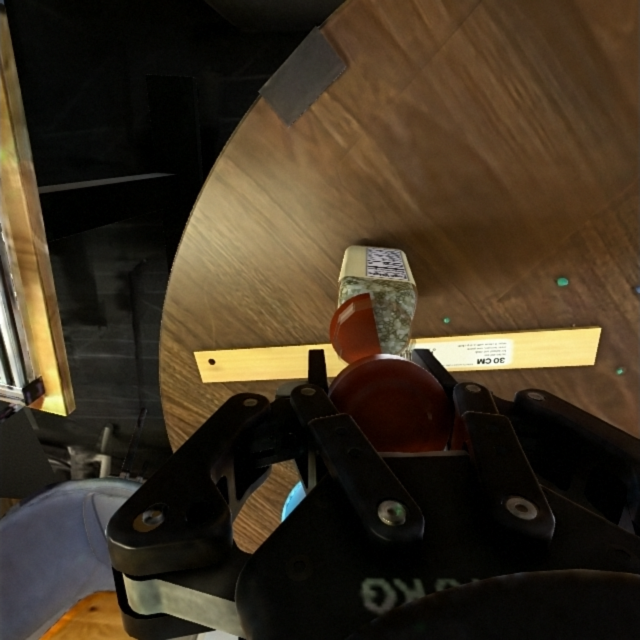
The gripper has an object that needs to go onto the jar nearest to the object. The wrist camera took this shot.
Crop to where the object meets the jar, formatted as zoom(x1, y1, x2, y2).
zoom(220, 290, 530, 600)
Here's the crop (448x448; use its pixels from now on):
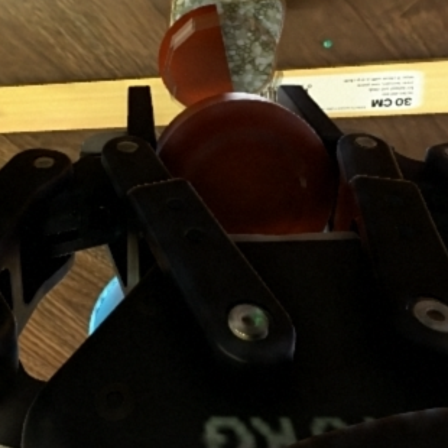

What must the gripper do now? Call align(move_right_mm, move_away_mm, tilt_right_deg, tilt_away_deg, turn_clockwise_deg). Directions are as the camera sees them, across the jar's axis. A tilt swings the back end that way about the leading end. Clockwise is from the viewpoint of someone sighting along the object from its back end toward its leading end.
align(-1.7, -6.7, -10, 21, 0)

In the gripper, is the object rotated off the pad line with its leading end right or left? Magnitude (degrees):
0.6° right
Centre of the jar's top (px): (222, 75)
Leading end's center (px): (233, 177)
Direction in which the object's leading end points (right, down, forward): [-0.04, -0.06, 1.00]
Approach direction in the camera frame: [0.11, -0.42, 0.90]
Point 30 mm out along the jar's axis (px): (224, 127)
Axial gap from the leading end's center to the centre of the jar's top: 43.4 mm
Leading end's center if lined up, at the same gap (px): (225, 156)
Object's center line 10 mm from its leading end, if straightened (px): (234, 204)
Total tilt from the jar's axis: 23.5°
